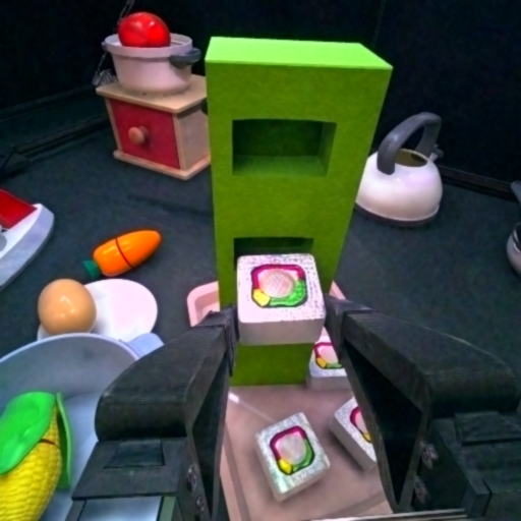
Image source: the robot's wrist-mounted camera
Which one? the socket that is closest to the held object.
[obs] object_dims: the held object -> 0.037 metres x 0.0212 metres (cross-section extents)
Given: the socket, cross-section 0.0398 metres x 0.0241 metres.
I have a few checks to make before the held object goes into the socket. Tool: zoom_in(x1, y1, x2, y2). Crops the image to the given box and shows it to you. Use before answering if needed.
zoom_in(210, 210, 350, 350)
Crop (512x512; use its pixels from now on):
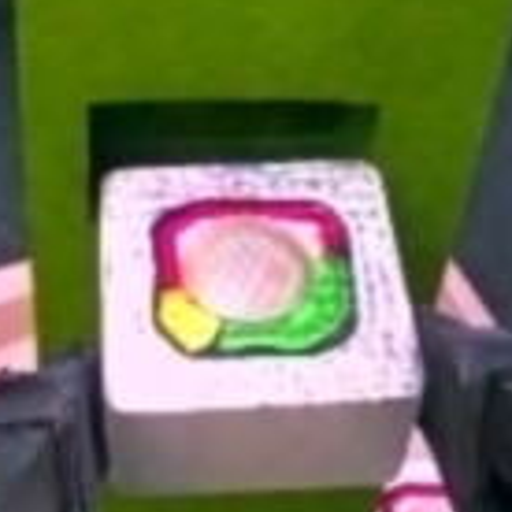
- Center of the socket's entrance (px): (228, 166)
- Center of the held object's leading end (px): (236, 212)
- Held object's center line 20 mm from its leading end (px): (249, 330)
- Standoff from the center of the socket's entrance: 6.1 mm
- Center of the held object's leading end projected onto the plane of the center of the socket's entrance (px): (232, 182)
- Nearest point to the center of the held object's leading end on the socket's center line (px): (232, 195)
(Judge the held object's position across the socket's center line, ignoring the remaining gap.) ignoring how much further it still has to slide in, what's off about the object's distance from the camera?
it's too far
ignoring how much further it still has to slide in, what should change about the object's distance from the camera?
make it closer
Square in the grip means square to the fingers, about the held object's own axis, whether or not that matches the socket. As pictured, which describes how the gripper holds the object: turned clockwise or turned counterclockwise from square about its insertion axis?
It's held turned clockwise from square.
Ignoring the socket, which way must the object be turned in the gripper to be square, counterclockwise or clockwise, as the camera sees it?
It must be turned counterclockwise in the gripper.
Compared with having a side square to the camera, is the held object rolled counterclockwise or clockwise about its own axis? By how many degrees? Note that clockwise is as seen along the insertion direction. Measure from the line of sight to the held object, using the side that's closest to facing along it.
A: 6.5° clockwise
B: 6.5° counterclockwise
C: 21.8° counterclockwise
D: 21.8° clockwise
A
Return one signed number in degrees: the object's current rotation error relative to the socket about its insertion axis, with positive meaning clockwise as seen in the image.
-2.4
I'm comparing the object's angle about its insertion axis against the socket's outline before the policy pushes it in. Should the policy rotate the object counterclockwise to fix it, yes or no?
No.
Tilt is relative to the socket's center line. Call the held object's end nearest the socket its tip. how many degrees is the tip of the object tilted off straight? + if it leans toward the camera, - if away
+4.6°
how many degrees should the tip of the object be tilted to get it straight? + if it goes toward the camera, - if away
-4.6°
